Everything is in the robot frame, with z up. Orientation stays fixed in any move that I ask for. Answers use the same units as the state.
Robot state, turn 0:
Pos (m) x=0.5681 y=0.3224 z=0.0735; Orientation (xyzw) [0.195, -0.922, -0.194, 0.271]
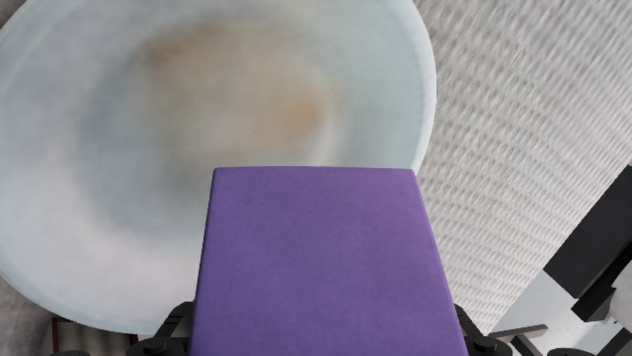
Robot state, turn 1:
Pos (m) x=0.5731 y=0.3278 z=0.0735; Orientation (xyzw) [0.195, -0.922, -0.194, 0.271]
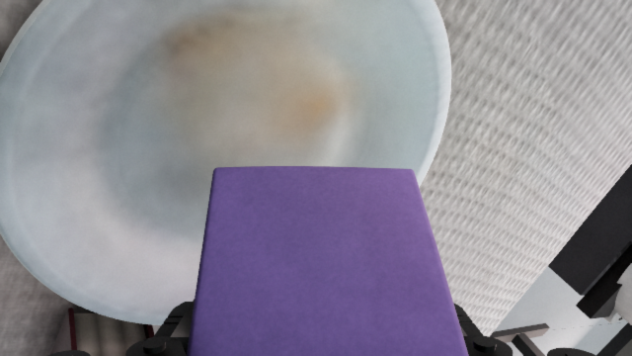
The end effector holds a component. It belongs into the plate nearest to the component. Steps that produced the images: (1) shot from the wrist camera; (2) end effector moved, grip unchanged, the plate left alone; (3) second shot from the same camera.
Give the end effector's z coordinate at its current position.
0.0735 m
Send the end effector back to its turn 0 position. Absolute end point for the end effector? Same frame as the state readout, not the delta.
x=0.5681 y=0.3224 z=0.0735
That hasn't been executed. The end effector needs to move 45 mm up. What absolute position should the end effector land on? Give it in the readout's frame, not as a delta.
x=0.5731 y=0.3278 z=0.1185
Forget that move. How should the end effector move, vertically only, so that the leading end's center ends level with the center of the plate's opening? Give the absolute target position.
x=0.5731 y=0.3278 z=0.0516
